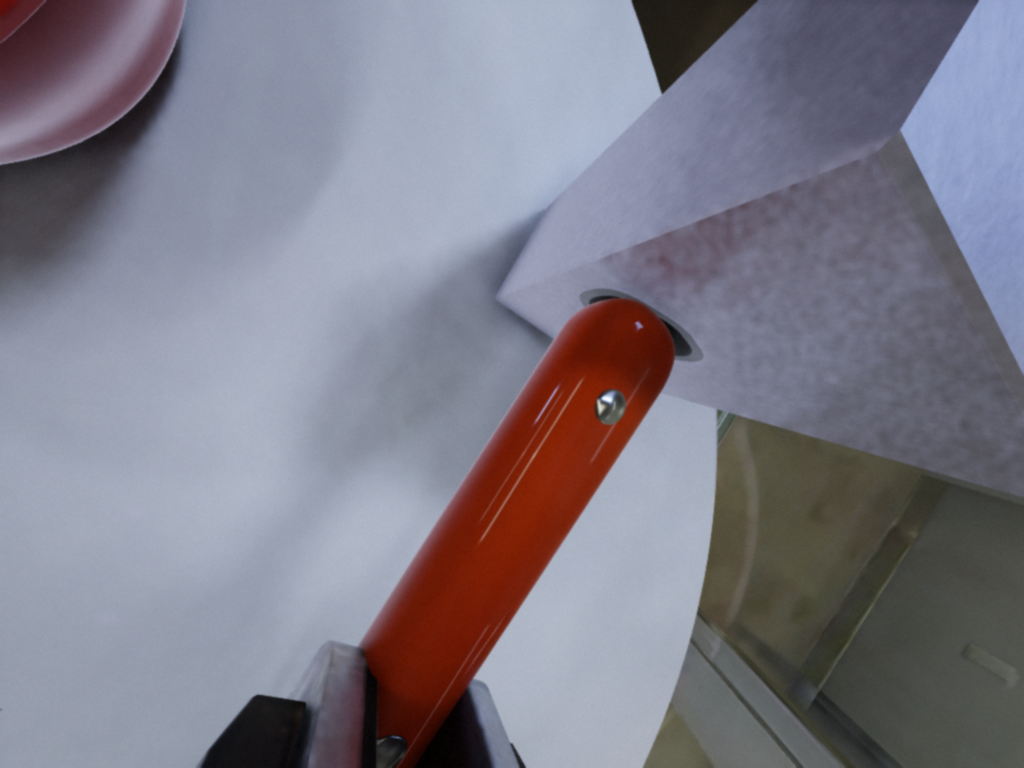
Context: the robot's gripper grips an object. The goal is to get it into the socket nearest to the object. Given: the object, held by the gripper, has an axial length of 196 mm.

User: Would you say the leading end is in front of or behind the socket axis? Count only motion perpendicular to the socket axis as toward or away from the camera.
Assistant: In front
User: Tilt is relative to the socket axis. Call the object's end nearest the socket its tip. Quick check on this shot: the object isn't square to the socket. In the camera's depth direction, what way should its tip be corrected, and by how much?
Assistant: Toward the camera, 6.8°
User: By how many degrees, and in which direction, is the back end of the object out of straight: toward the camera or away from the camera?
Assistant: 6.8°, toward the camera
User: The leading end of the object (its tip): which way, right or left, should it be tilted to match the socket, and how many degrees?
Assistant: Left, 2.3°
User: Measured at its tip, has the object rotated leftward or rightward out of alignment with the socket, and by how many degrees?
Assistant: Rightward, 2.3°
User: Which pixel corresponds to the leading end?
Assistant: [641, 312]
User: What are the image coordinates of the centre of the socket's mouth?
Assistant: [638, 327]
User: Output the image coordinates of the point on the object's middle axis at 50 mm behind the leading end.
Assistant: [458, 588]
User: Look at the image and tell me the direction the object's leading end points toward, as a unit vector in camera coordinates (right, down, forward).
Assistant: [0.57, -0.82, 0.08]
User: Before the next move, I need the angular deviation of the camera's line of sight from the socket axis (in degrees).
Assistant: 71.0°
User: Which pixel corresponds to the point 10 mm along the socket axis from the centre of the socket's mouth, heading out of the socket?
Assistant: [613, 368]
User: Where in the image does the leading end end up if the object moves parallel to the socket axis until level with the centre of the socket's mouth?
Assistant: [652, 294]
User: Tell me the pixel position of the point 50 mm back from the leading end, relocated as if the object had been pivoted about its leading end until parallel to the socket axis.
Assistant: [481, 578]
